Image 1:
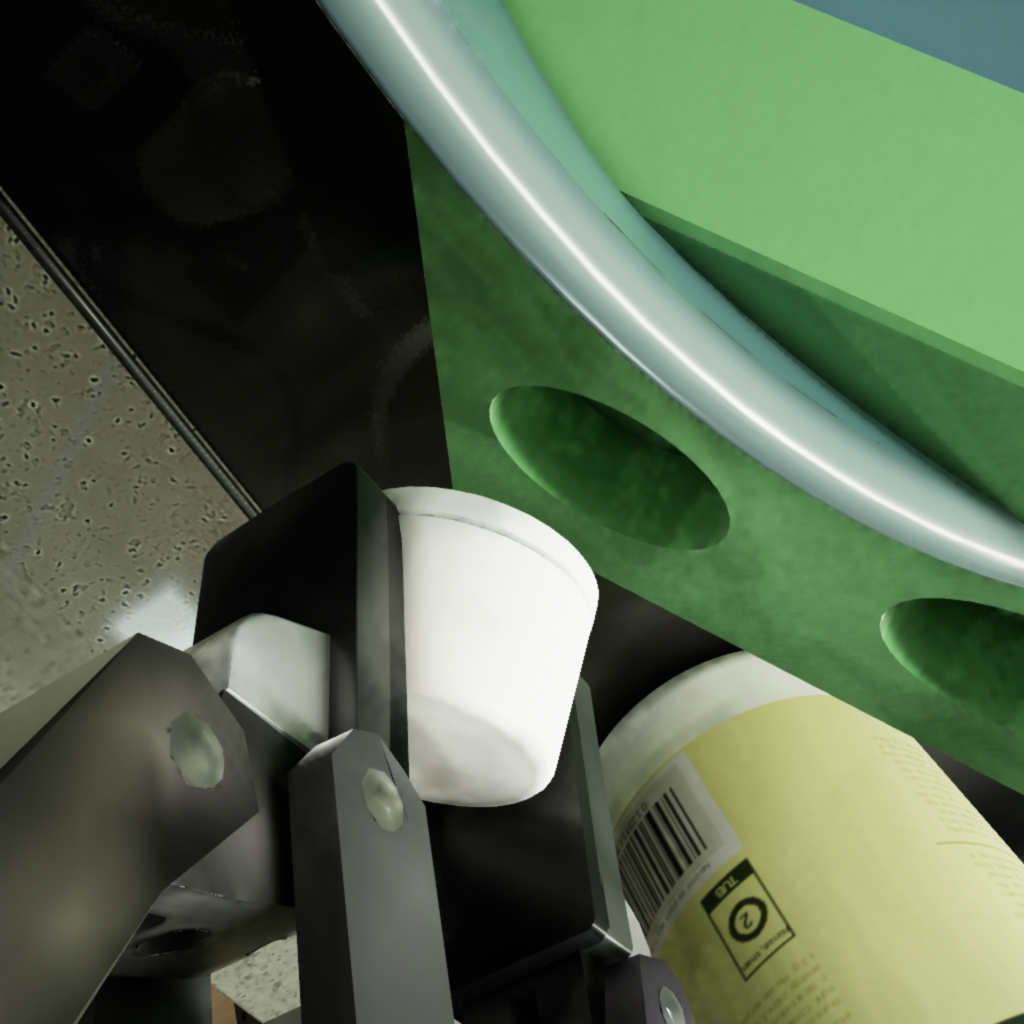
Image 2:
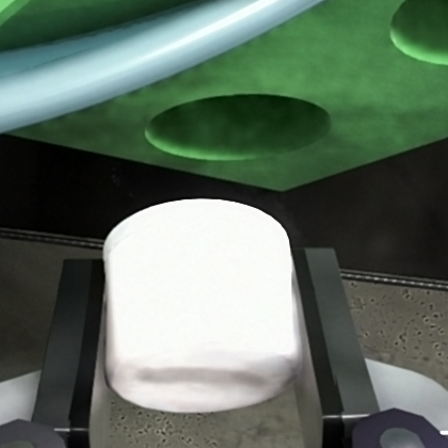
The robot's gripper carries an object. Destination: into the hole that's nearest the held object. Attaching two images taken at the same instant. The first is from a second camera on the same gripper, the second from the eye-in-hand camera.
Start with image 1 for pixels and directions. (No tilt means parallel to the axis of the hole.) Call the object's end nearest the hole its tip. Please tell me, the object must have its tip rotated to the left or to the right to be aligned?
To the right.
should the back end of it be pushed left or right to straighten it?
left
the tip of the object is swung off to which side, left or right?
left
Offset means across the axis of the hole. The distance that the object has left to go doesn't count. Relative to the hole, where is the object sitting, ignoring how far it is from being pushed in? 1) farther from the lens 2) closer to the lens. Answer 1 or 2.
2
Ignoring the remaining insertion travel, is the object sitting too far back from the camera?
No.
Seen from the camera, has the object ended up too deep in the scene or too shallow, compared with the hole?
Too shallow
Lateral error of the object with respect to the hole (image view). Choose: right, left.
Left
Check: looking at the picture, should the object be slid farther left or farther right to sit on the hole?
Farther right
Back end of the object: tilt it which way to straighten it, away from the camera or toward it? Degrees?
Away from the camera, 14°
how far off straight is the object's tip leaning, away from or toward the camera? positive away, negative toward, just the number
+14°
